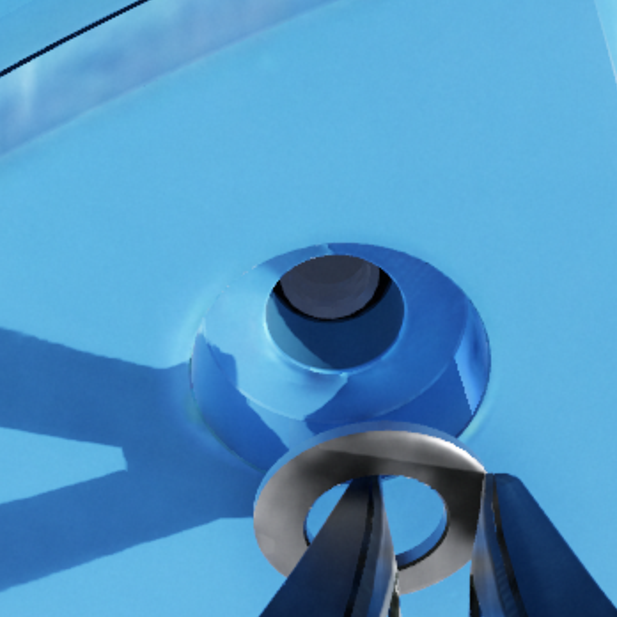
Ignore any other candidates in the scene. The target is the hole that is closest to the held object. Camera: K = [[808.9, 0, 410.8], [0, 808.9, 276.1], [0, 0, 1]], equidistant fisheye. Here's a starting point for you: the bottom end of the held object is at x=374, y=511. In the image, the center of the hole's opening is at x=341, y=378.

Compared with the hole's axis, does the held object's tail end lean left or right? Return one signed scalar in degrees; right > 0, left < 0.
0.4
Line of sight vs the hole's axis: 36.7 deg
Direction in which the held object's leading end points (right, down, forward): [-0.13, -0.48, 0.87]
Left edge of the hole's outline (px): x=192, y=393
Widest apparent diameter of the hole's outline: 299 px
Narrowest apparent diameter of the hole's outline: 241 px
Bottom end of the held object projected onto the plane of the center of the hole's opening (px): x=364, y=429
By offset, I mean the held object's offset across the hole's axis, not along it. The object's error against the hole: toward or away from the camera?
Away
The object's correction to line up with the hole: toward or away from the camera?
Toward
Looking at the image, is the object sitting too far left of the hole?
No
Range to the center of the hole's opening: 10.8 cm
